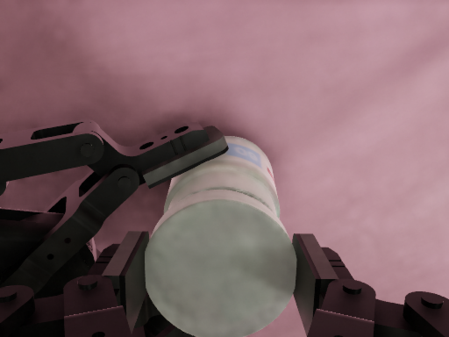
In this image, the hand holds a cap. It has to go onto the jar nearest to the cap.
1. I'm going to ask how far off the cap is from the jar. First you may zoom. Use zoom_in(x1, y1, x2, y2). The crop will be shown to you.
zoom_in(100, 107, 330, 337)
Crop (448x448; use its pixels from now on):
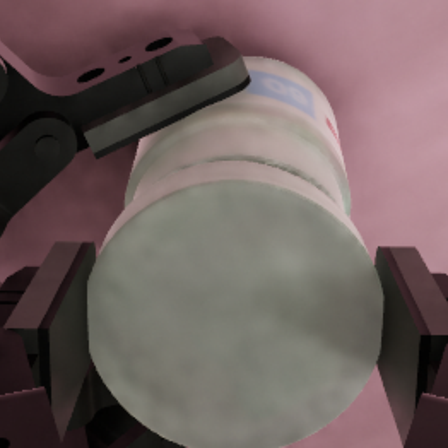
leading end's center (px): [233, 292]
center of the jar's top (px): [235, 251]
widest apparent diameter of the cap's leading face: 278 px
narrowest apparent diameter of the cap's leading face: 255 px
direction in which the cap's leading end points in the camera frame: [0.01, -0.24, 0.97]
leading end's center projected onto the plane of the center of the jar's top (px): [234, 265]
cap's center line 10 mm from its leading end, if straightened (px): [232, 327]
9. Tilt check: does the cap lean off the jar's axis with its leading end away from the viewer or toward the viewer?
away
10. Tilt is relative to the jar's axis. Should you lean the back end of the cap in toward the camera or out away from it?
away
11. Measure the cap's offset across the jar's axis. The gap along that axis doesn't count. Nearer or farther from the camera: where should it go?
nearer
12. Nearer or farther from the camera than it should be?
farther
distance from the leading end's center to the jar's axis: 4 mm
